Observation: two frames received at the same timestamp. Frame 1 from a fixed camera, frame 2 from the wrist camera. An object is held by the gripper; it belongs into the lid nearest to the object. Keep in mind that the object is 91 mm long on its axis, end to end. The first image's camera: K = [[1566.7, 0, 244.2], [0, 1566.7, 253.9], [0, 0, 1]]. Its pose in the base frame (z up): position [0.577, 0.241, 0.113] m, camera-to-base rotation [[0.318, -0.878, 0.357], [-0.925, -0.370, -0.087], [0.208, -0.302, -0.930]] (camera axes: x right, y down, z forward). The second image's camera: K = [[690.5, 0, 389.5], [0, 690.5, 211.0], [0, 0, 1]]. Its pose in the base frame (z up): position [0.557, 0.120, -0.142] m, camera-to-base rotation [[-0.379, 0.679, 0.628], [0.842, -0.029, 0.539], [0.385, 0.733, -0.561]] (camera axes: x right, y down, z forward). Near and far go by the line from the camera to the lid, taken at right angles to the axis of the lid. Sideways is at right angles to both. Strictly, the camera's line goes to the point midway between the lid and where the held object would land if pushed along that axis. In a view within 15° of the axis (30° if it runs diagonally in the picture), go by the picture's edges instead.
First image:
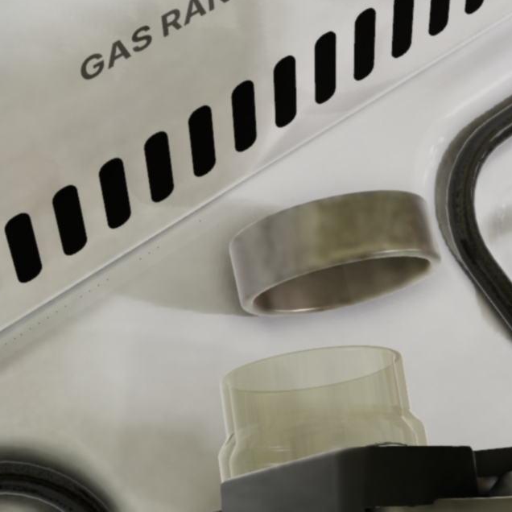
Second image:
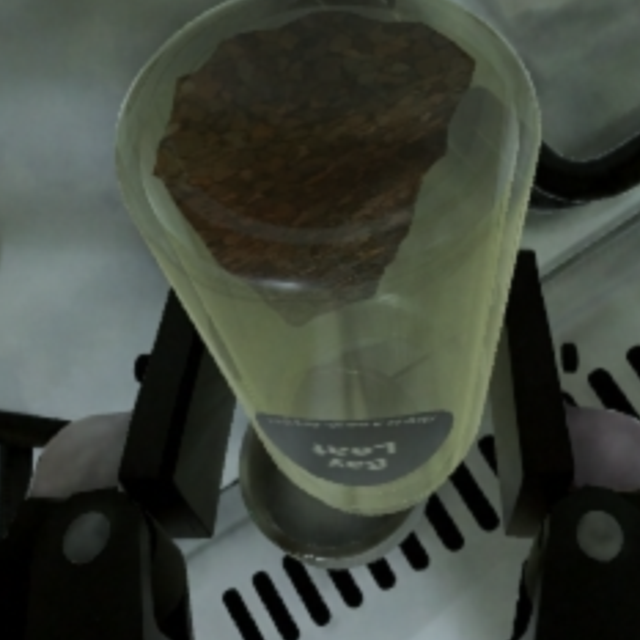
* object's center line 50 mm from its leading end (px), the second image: (355, 298)
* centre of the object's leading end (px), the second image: (373, 416)
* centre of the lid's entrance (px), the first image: (342, 286)
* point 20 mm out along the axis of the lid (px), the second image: (314, 424)
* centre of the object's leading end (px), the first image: (310, 369)
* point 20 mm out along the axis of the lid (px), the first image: (363, 377)
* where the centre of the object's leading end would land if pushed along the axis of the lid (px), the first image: (293, 291)

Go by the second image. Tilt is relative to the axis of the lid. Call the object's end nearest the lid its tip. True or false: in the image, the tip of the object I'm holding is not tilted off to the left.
False
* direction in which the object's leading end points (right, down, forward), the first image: [-0.14, -0.95, 0.29]
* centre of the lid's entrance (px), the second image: (332, 452)
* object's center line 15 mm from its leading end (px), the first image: (321, 441)
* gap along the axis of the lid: 17 mm
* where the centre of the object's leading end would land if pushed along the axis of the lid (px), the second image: (384, 441)

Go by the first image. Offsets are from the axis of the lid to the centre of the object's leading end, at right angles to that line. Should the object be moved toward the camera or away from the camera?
away from the camera

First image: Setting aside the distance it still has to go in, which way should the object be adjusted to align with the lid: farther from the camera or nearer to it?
Farther
